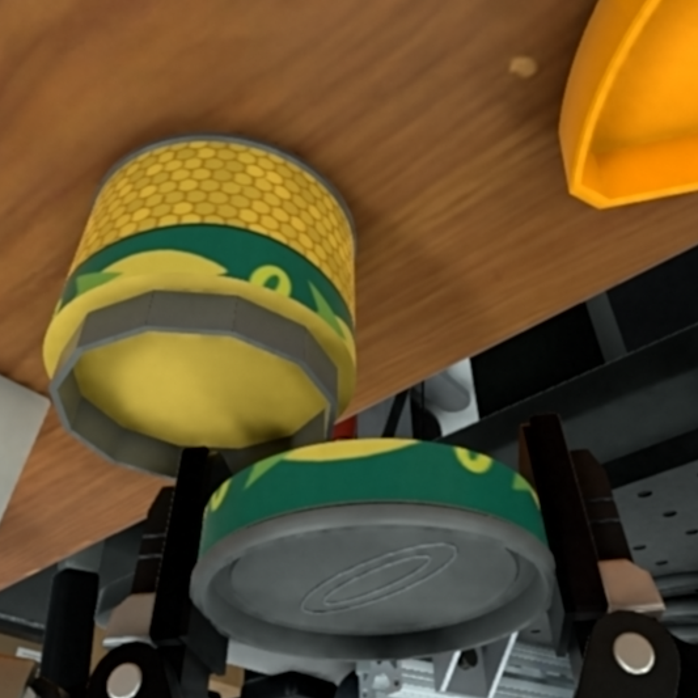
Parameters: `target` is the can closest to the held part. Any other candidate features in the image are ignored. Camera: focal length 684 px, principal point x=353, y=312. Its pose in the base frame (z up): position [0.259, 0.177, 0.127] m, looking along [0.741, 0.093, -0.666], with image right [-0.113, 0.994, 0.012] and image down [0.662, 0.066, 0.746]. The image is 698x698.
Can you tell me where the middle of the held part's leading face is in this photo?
x=371, y=529
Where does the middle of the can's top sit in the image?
x=198, y=417
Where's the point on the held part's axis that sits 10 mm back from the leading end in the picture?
x=373, y=582
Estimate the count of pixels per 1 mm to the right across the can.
5.1
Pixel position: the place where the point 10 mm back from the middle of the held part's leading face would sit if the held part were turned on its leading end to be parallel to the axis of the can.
x=373, y=582
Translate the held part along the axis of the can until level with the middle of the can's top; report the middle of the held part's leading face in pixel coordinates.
x=369, y=440
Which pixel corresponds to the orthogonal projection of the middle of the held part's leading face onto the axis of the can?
x=183, y=509
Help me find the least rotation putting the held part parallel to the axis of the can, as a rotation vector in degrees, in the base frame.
[0, 1, 0]
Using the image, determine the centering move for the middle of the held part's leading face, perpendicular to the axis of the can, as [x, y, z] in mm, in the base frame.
[-5.6, -34.8, 0.0]
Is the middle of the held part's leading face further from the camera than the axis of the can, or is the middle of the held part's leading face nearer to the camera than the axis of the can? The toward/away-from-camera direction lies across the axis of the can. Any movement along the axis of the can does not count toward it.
Further
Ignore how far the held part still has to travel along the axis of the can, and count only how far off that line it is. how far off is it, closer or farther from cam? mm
farther, 6 mm
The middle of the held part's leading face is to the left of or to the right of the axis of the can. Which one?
Right
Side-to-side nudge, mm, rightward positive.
-35 mm
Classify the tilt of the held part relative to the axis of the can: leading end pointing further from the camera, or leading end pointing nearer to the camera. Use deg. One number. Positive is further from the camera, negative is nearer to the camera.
1
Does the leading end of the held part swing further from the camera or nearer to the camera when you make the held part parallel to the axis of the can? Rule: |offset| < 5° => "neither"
neither
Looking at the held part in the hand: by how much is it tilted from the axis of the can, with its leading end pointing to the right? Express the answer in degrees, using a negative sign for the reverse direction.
0
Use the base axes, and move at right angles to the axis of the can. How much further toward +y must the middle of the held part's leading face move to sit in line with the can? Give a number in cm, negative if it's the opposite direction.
-3.5
